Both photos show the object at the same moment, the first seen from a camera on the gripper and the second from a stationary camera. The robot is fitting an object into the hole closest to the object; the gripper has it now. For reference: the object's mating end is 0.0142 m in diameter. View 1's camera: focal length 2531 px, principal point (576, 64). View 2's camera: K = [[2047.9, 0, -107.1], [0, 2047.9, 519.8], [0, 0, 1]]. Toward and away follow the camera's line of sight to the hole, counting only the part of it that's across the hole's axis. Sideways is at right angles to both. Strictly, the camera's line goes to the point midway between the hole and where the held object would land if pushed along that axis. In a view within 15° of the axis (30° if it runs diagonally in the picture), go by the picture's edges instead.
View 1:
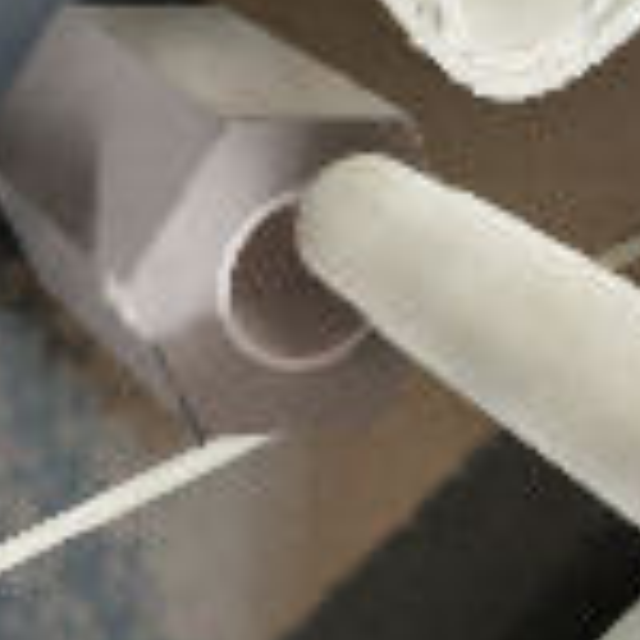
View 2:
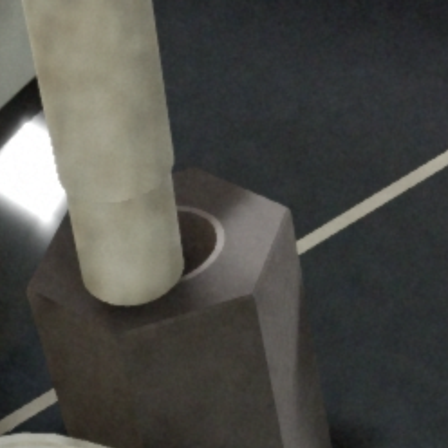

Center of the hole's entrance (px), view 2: (156, 247)
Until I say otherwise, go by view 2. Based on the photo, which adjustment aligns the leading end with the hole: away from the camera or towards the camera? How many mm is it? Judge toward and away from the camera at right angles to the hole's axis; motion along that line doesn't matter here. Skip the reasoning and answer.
Away, 6.1 mm
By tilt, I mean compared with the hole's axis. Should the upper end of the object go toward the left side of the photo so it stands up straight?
Yes
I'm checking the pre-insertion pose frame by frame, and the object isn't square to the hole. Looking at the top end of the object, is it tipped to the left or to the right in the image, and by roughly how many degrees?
To the right, about 3°
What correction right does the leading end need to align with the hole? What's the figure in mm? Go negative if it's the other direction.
3.6
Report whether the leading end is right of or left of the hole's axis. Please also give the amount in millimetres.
Left, 3.6 mm
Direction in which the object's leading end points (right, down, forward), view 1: [-0.45, -0.19, 0.87]
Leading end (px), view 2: (134, 276)
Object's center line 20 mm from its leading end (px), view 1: (446, 277)
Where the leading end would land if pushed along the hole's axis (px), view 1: (354, 216)
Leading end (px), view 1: (357, 219)
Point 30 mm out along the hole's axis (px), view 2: (110, 47)
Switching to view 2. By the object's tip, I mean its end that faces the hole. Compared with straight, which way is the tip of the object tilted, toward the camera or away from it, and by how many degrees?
Away from the camera, 2°
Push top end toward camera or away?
away
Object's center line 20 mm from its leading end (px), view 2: (112, 148)
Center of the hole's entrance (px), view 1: (307, 278)
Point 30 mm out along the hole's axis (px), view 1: (455, 391)
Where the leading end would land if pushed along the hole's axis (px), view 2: (135, 281)
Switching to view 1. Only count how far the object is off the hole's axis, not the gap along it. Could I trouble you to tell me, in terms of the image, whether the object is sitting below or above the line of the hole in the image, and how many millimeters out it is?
Above, 7.1 mm
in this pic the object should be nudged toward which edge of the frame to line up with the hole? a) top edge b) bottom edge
b
